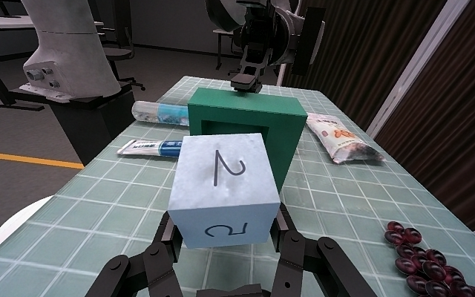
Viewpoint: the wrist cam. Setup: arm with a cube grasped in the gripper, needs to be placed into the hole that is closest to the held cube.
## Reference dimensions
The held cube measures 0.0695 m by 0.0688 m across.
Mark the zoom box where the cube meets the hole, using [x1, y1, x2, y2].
[130, 60, 330, 260]
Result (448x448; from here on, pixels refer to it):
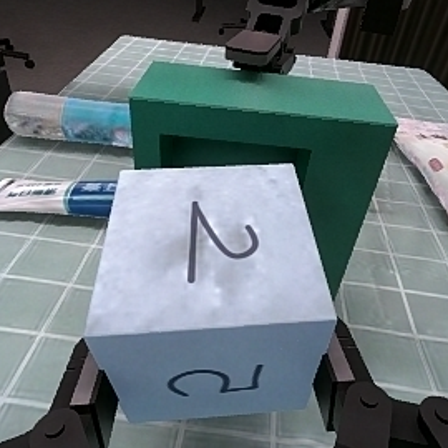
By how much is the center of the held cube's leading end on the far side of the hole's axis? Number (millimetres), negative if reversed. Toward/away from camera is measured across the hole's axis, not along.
-3.0
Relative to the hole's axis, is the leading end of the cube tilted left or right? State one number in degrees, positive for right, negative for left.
-8
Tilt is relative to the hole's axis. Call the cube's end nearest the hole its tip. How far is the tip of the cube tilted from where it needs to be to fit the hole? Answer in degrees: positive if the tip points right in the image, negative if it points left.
-8°
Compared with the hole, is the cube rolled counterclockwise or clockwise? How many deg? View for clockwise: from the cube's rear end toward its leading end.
counterclockwise, 5°
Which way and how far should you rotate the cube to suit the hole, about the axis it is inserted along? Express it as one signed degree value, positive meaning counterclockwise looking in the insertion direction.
-5°
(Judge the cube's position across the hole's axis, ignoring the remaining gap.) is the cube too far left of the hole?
yes
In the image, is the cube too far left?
Yes
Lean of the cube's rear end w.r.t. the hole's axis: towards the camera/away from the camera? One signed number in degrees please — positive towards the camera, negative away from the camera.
-6
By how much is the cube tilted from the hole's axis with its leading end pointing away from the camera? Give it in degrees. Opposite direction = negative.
-6
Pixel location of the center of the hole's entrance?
(230, 202)
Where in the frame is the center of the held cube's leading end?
(211, 224)
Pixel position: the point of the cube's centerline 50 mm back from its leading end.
(214, 324)
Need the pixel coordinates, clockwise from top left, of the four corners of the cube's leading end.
(119, 169), (293, 162), (279, 266), (146, 273)
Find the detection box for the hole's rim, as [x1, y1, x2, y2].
[159, 133, 311, 257]
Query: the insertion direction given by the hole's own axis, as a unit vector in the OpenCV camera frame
[0.04, -0.59, 0.81]
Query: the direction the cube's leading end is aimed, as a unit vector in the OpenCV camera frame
[-0.08, -0.68, 0.73]
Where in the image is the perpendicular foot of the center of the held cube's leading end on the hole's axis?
(227, 231)
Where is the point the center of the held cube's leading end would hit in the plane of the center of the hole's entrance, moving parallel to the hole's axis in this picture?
(215, 195)
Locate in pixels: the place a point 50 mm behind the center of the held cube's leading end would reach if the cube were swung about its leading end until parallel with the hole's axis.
(197, 315)
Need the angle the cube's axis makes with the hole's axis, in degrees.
10°
